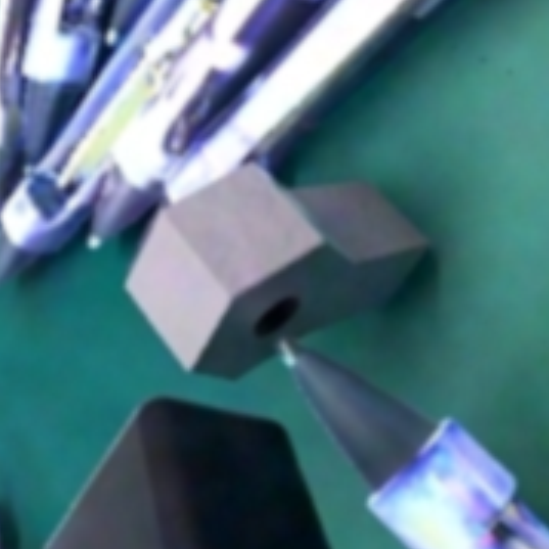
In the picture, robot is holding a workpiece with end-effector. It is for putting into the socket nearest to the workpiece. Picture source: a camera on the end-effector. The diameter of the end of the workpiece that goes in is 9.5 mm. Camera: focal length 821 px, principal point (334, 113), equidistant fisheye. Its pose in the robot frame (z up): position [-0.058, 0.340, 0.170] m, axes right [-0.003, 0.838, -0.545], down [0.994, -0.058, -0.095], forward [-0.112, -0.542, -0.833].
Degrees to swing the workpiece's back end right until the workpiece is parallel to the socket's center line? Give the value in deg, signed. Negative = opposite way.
-7
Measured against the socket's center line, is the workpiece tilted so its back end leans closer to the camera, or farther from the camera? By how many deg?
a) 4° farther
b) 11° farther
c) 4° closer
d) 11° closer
b
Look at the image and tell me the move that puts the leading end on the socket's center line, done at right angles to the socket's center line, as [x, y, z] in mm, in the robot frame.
[-1.7, 1.5, -1.0]
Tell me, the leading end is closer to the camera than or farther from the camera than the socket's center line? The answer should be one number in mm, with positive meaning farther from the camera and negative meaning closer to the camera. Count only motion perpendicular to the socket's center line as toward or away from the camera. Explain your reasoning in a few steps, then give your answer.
Leading end at (278, 339), socket at (276, 317)
Gap along the axis ≈ 3.6 mm
Pushed straight in, it lands at (267, 325)
Its miss has a component of 0.7 px farther from the camera
Scale that way ≈ 1.9 px/mm
Offset = 0.7 / 1.9 = 0.4 mm
Final answer: 0.4
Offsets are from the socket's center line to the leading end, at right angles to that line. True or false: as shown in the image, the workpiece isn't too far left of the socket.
False
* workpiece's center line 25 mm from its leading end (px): (378, 428)
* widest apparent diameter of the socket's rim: 59 px
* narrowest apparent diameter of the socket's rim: 21 px
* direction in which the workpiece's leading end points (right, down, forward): [-0.74, -0.61, 0.29]
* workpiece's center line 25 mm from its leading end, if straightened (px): (364, 438)
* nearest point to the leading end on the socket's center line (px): (288, 330)
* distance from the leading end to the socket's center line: 2.5 mm
